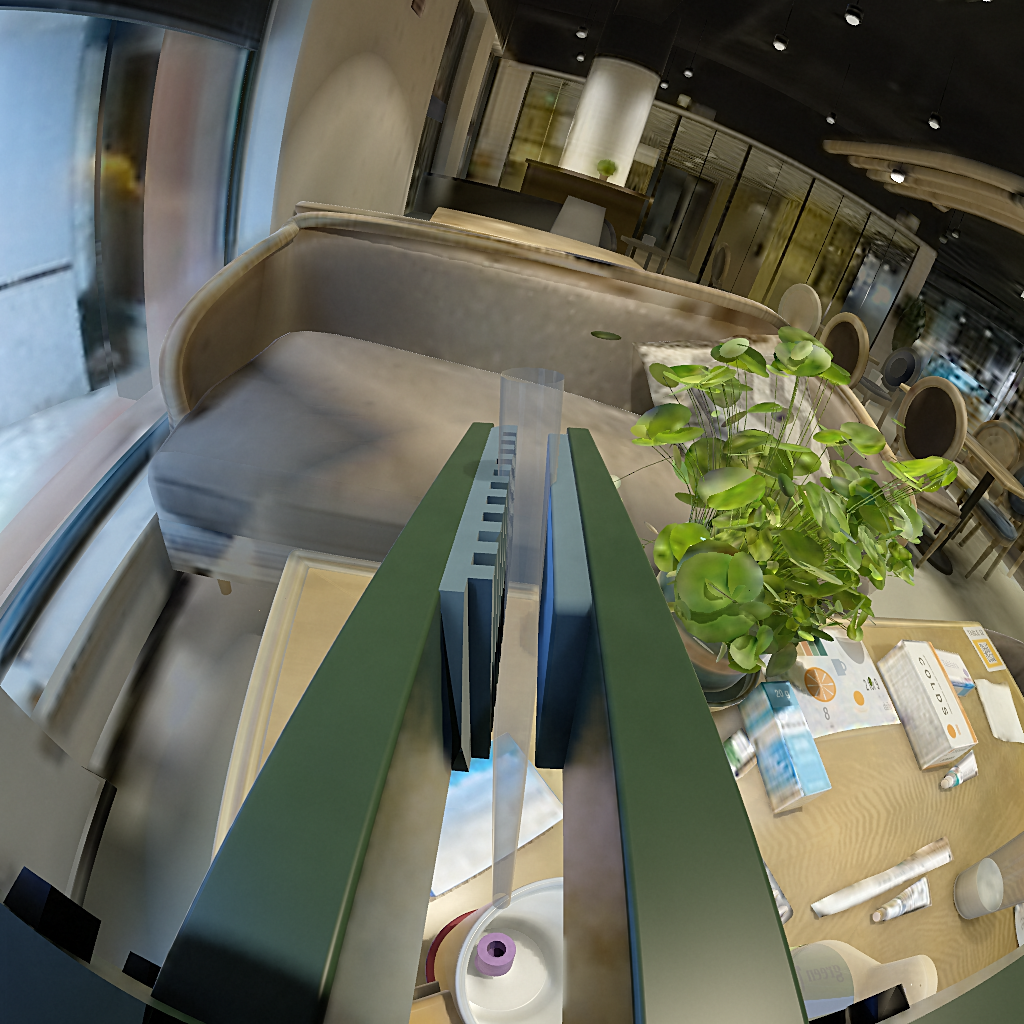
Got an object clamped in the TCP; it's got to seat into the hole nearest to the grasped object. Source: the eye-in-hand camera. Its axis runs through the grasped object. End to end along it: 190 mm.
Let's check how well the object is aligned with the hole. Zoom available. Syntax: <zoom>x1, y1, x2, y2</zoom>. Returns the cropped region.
<zoom>420, 850, 550, 980</zoom>
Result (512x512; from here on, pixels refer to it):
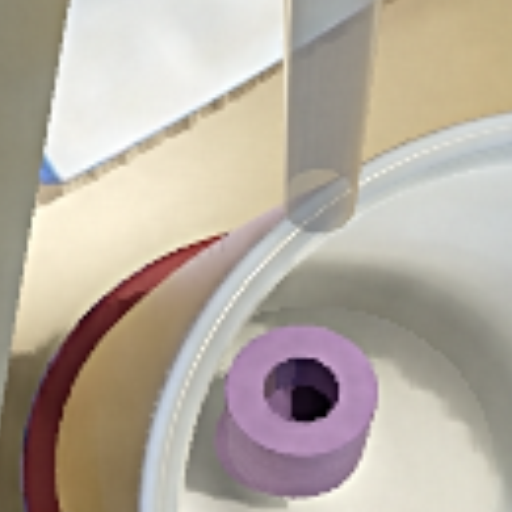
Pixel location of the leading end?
(319, 201)
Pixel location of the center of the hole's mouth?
(301, 389)
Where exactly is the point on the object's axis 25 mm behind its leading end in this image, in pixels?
(324, 133)
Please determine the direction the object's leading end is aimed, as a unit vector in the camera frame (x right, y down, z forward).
[-0.03, 0.86, 0.51]
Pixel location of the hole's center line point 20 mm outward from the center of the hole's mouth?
(304, 358)
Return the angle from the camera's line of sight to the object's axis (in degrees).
15.1
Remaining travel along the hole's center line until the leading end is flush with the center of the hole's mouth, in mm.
Can't tell exactly from nearly end-on: roughly 65 to 94 mm. A side view would help.
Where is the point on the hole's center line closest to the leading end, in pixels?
(317, 234)
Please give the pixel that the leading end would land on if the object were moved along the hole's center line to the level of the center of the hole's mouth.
(302, 365)
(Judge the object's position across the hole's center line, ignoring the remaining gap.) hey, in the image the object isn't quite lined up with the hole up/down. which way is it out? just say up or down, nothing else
up
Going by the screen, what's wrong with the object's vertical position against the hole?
It's high
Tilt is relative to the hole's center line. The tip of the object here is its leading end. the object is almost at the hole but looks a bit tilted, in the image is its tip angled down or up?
its tip is angled up.
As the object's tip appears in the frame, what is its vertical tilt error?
Tip tilted up
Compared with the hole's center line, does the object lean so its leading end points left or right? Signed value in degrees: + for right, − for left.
0.6
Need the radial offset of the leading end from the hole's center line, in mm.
4
